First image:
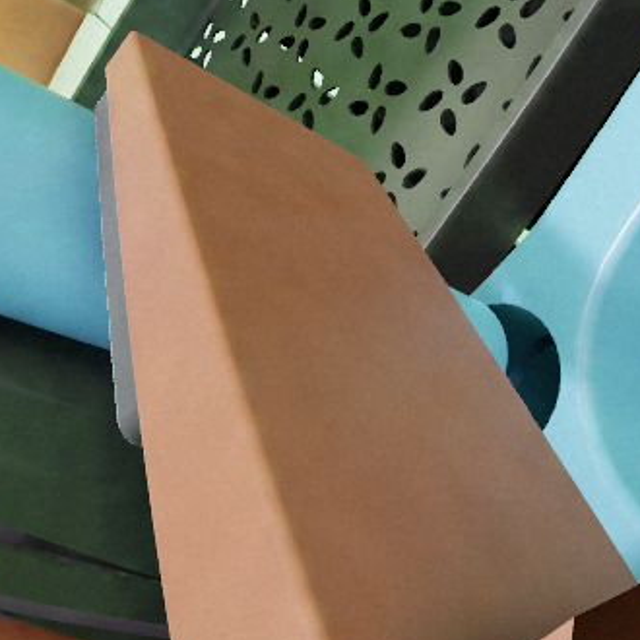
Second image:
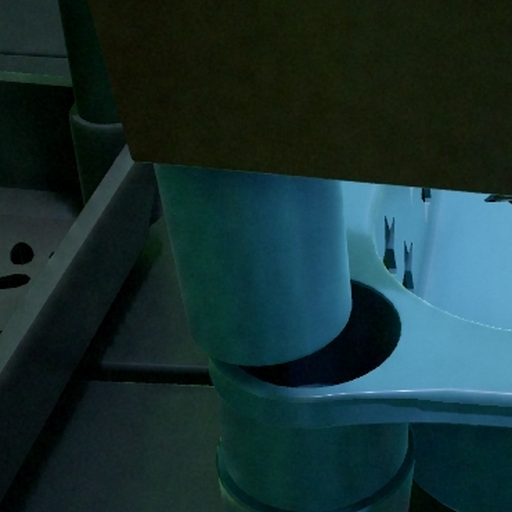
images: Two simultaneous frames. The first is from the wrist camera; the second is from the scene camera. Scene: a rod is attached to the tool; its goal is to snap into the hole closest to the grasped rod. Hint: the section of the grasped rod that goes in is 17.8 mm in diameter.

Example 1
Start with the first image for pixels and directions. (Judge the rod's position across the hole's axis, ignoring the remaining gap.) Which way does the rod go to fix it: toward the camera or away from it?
Toward the camera, 4 mm.
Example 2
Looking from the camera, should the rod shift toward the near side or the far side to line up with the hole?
Near side
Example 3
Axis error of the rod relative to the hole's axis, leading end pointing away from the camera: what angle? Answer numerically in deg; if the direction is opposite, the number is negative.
-3.5
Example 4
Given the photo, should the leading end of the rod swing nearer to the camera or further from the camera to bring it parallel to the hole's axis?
further
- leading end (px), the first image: (454, 369)
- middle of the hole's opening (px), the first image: (489, 382)
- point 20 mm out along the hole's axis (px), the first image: (379, 355)
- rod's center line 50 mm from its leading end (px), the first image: (93, 231)
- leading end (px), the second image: (272, 321)
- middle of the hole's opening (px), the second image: (313, 327)
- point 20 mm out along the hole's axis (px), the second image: (309, 178)
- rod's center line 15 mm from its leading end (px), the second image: (255, 206)
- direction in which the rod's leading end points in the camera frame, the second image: [0.00, 0.87, 0.50]
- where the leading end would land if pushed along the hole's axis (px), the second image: (273, 333)
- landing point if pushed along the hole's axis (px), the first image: (462, 371)
